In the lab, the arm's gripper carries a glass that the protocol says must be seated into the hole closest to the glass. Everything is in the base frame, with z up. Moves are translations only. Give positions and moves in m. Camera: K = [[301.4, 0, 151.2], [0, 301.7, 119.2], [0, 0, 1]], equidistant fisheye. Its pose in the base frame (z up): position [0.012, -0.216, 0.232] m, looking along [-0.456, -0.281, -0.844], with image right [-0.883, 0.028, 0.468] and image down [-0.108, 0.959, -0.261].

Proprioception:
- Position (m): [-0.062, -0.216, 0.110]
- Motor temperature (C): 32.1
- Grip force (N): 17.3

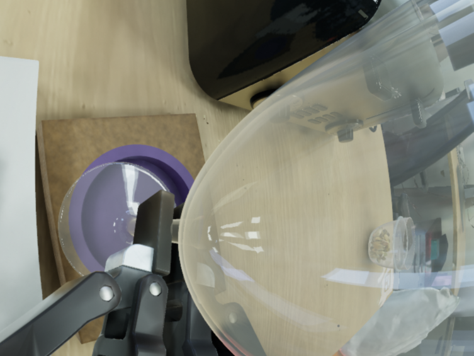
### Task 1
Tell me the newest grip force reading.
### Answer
17.3 N
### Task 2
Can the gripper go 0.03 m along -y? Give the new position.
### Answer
[-0.062, -0.246, 0.110]
